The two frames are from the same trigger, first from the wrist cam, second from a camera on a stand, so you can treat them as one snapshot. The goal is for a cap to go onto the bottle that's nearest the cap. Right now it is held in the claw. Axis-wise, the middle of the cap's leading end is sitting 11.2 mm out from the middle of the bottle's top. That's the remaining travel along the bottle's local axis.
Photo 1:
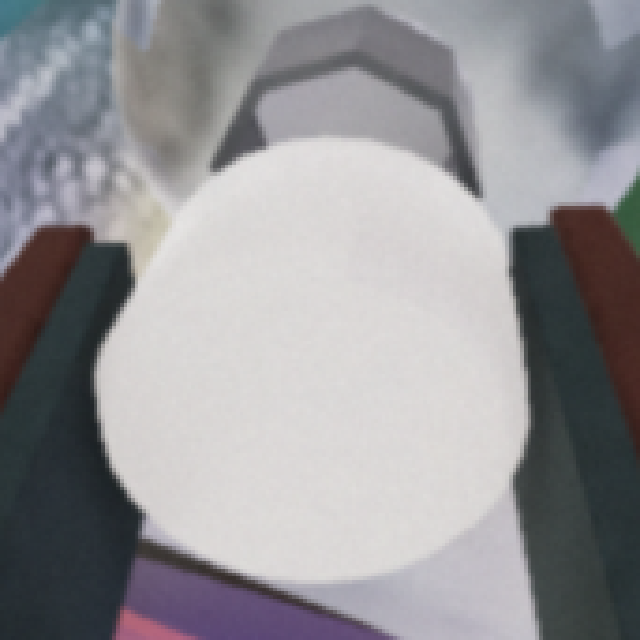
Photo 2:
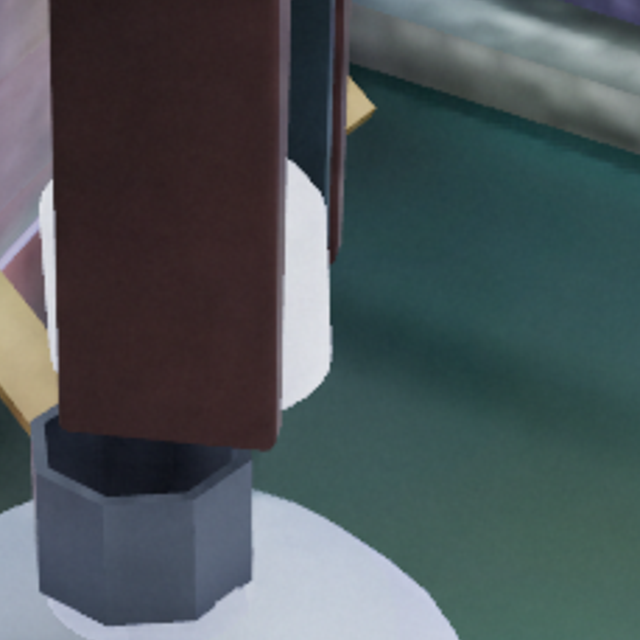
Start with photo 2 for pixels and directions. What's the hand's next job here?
Tilt the cap's back end 3.5 deg towards the camera, pivoting on its leading end. Move the cap 5.3 mm left and 1.3 mm away from the camera. Then slide it straight on.
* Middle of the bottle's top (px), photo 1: (346, 180)
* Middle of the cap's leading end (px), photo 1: (333, 302)
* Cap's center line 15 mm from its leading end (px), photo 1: (324, 422)
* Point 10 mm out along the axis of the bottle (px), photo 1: (334, 233)
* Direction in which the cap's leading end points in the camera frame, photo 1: [0.04, -0.37, 0.93]
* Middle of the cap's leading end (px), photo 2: (190, 352)
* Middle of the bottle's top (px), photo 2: (139, 439)
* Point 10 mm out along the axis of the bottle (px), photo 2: (137, 356)
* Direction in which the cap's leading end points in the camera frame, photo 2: [-0.01, 0.85, 0.52]
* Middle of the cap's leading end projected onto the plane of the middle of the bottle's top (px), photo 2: (191, 445)
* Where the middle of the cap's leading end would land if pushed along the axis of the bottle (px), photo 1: (346, 237)
